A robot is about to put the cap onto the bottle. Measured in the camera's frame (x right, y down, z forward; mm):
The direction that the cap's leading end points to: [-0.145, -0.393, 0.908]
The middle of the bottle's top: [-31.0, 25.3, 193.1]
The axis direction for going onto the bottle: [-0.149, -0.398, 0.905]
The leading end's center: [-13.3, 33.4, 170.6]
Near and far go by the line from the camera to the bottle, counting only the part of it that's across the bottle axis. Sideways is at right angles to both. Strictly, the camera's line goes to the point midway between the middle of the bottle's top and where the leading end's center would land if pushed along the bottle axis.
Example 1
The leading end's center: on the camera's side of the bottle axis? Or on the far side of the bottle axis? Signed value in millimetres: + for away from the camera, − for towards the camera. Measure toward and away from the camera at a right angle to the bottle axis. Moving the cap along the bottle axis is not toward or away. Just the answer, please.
-1.5

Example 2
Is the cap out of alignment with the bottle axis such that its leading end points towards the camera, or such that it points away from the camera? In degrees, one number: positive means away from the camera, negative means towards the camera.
0

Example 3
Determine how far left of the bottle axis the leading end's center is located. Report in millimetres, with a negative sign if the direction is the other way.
-14.0
